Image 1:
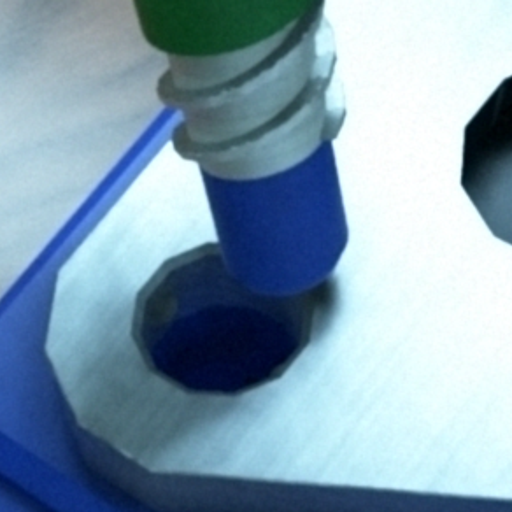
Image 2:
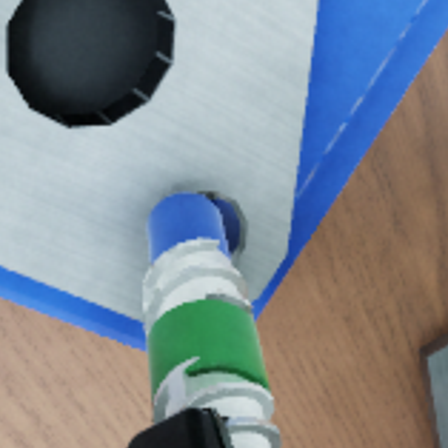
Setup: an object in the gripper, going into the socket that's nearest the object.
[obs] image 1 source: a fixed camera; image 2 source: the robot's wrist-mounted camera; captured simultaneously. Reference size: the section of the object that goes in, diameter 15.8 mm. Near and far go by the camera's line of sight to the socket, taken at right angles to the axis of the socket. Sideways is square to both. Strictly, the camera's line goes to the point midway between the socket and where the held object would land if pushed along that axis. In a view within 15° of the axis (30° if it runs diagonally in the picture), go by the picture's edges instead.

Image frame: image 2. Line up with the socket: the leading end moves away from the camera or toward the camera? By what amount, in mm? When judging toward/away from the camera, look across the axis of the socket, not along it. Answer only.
away, 10.0 mm
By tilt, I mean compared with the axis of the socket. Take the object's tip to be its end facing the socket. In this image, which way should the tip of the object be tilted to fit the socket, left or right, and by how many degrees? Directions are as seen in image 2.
Left, 19.9 degrees
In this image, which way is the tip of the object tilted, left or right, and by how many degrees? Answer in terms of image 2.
Right, 19.9 degrees
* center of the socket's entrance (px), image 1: (221, 317)
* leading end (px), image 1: (289, 262)
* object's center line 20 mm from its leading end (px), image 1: (261, 138)
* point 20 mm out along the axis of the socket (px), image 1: (218, 233)
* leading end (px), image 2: (183, 216)
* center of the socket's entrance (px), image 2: (199, 240)
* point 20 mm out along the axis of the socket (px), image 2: (237, 278)
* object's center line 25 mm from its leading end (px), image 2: (194, 291)
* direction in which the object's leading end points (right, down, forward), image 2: [-0.11, -0.72, 0.69]
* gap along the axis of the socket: 4.1 mm
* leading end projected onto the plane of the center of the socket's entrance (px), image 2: (175, 209)
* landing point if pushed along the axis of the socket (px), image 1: (288, 278)
